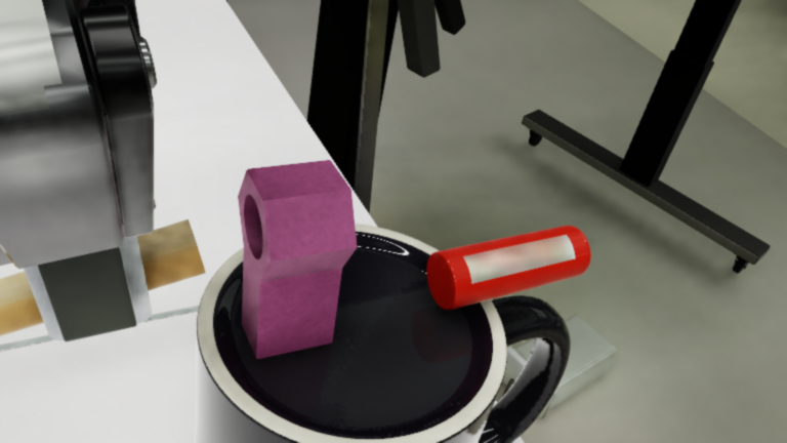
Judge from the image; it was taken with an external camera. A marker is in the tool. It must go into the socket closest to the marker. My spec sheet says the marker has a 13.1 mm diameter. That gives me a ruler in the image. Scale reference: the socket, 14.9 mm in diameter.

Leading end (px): [196, 246]
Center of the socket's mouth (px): [253, 227]
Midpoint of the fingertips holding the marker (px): [96, 296]
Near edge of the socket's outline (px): [261, 225]
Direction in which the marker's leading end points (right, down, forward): [0.91, -0.30, 0.27]
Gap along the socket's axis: 11 mm
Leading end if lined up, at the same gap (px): [202, 234]
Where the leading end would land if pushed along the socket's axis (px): [245, 238]
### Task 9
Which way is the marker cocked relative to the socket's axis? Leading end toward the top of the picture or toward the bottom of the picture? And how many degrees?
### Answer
Up, 9°
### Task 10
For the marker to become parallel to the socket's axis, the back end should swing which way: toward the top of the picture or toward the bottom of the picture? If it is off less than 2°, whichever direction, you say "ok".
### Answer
Up
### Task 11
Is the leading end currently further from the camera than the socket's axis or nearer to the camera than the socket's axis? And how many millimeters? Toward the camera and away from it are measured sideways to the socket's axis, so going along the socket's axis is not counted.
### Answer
Further, 9 mm
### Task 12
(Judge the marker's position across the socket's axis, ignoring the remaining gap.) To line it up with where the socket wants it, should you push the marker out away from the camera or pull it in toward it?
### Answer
Pull in
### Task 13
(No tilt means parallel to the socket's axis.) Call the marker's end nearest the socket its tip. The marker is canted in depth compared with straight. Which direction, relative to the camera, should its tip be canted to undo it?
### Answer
Away from the camera
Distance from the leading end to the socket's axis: 9 mm
